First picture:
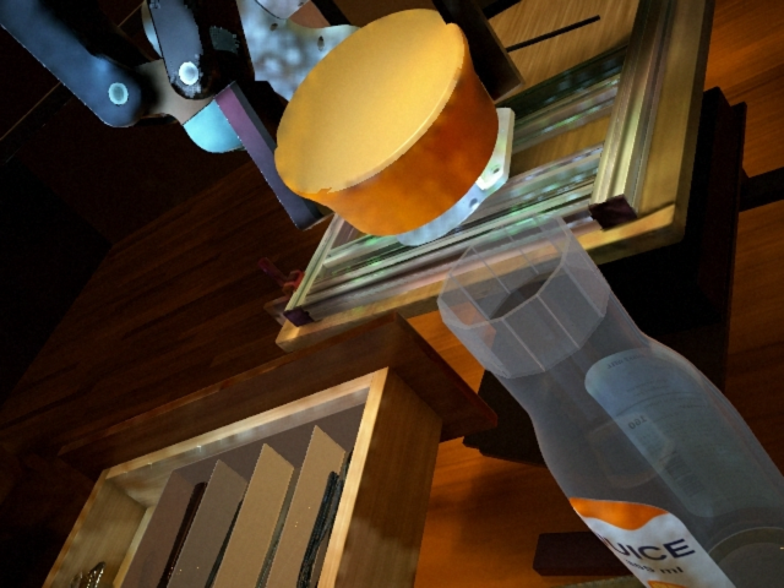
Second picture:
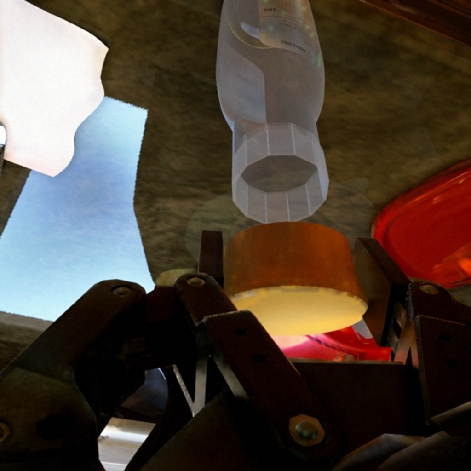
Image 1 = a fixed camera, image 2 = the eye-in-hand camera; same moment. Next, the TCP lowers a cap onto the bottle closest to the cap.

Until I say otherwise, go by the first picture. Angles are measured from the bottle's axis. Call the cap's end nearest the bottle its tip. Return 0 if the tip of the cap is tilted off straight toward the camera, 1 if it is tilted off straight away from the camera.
1

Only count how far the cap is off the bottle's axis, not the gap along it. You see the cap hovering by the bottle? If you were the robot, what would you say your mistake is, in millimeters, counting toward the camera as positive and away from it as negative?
-3 mm

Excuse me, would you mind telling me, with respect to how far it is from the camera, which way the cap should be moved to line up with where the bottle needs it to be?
Nearer the camera

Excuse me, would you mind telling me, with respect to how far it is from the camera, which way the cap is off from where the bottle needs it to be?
Too far from the camera
